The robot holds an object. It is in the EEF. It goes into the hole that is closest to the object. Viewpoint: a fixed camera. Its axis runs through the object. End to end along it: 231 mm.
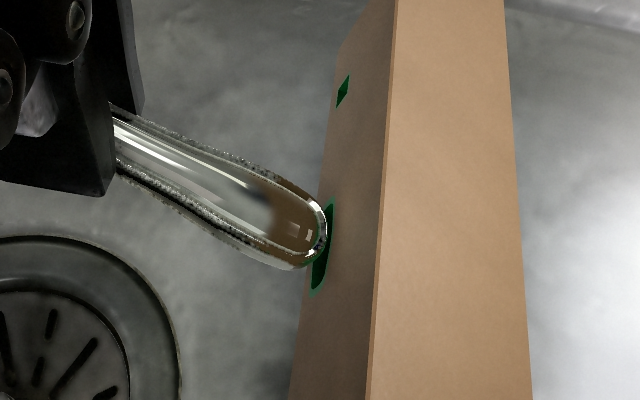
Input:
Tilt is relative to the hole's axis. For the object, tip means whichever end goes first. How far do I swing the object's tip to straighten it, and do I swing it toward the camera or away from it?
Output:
10°, toward the camera

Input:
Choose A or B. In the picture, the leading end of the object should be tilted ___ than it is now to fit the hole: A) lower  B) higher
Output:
B
